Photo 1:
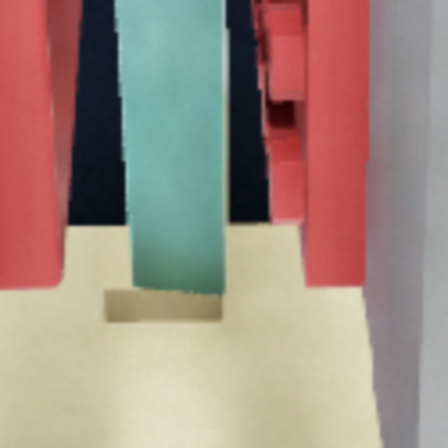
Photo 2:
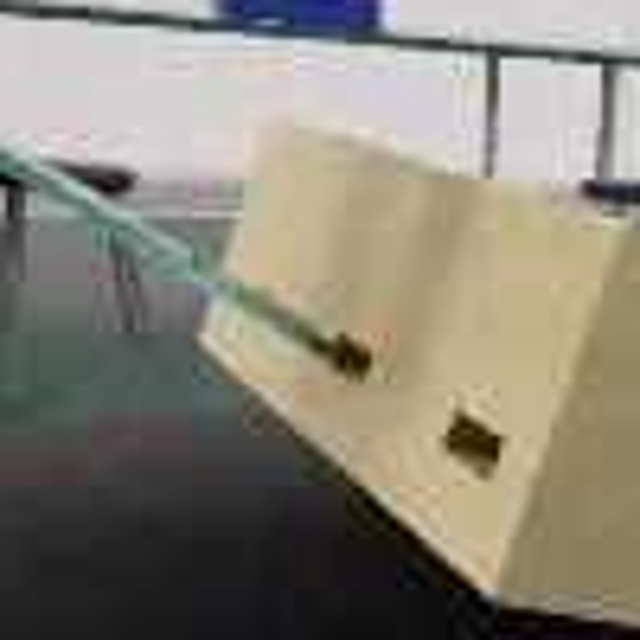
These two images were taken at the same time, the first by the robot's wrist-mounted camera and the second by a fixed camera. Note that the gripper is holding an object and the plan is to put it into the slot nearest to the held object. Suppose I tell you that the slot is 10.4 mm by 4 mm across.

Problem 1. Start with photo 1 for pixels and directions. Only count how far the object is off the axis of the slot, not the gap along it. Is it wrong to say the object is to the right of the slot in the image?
No
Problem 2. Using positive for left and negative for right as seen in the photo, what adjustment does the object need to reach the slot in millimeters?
+1.5 mm
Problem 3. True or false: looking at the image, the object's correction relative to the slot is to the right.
False
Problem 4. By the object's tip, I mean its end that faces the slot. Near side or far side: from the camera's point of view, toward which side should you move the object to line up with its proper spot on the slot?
Far side
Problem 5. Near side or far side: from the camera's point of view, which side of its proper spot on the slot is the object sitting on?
Near side
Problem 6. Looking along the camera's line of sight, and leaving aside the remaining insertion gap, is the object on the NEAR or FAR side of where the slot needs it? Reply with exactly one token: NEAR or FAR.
NEAR
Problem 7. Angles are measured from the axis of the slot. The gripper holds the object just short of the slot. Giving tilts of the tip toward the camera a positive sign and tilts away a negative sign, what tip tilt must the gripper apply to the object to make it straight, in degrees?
+14.7°
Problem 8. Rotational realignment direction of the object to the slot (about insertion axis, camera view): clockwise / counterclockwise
counterclockwise
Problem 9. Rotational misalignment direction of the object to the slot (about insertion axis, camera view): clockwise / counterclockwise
clockwise
